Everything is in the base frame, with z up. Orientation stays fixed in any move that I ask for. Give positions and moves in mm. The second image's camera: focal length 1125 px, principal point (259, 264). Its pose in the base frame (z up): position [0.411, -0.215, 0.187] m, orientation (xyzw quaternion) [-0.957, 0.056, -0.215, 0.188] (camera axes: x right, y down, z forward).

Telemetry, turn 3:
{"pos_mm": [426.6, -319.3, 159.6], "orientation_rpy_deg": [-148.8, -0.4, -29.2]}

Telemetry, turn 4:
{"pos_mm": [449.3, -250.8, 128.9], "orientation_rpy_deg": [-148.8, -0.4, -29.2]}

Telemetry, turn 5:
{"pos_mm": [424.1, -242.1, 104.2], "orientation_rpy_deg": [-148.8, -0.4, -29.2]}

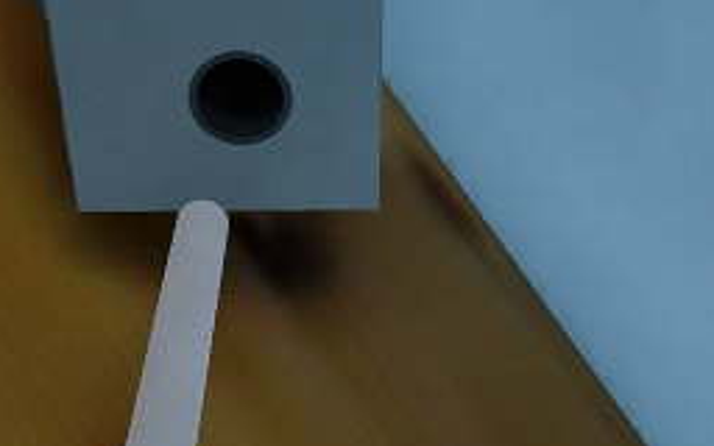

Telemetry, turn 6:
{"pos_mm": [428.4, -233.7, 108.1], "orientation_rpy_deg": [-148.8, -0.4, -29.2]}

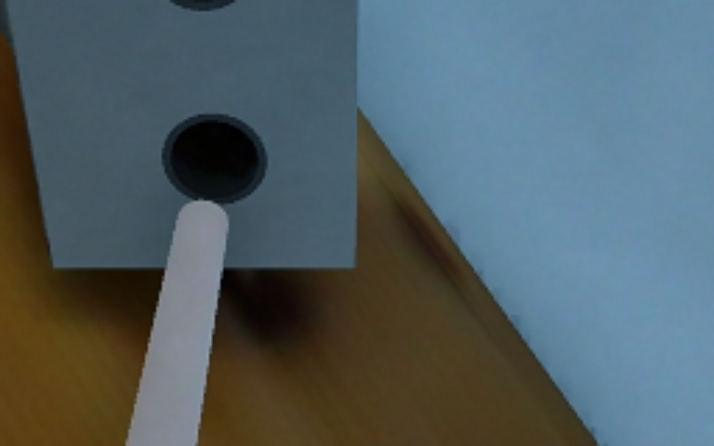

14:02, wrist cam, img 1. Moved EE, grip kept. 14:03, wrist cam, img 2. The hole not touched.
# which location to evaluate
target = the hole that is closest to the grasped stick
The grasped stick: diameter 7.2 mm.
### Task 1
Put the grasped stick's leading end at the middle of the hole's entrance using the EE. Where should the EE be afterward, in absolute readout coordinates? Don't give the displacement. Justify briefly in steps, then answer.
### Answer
Now at [428.4, -233.7, 108.1]
Move by [5.5, 11.7, -4.0]
x: 428.4 + 5.5 = 433.9
y: -233.7 + 11.7 = -222.0
z: 108.1 - 4.0 = 104.1
Answer: [433.9, -222.0, 104.1]
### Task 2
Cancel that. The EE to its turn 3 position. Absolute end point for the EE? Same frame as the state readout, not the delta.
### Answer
[426.6, -319.3, 159.6]
